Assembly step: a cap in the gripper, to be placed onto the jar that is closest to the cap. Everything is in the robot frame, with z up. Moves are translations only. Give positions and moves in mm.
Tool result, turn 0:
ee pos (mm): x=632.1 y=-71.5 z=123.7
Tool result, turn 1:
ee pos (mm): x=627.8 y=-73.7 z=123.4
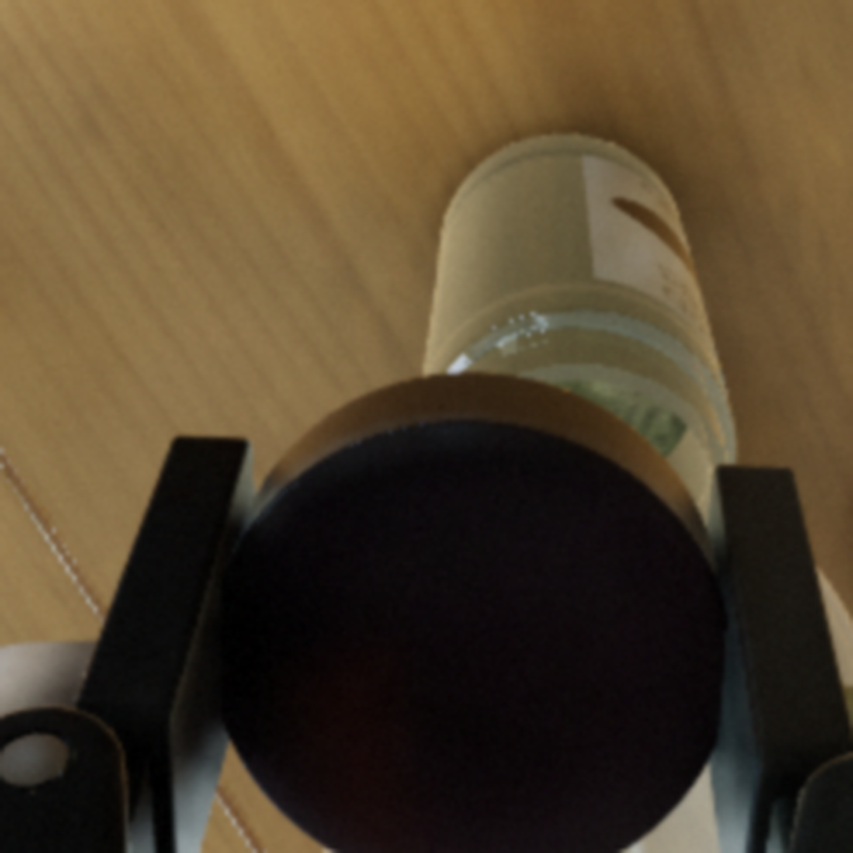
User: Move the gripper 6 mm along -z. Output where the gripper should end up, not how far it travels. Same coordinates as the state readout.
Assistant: x=627.8 y=-73.7 z=117.4

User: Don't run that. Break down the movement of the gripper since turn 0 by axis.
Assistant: x=-4.3 y=-2.2 z=-0.3
